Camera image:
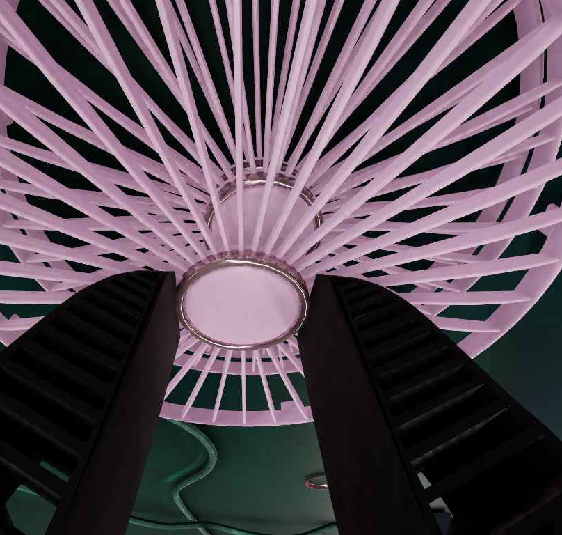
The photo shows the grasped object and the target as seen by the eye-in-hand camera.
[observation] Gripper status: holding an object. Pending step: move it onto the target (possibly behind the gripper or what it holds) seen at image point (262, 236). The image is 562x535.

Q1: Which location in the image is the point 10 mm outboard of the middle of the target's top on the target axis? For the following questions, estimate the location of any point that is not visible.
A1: [265, 260]
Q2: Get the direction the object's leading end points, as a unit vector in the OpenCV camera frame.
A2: [0.01, -0.64, 0.76]
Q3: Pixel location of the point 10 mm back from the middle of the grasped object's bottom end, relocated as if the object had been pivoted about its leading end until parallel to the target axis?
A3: [243, 304]
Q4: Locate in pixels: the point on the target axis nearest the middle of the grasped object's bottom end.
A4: [264, 249]
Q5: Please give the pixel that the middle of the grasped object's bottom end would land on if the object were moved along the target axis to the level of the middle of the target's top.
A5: [242, 264]
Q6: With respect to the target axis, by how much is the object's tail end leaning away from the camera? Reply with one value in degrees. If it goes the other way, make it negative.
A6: 1
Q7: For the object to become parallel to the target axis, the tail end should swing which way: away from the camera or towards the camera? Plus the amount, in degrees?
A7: towards, 1 deg
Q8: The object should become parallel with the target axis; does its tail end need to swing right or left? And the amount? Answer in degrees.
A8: right, 2 deg
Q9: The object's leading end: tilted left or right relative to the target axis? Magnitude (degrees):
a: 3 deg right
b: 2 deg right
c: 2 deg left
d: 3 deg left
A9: b
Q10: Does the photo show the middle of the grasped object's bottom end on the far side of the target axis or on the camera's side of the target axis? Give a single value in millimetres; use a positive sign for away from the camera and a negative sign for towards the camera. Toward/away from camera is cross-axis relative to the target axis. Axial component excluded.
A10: 8.6
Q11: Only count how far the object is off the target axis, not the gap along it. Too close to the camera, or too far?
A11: Too far.
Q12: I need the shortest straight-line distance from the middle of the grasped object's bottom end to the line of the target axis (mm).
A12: 10.4 mm
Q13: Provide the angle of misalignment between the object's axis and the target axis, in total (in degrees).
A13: 2 deg
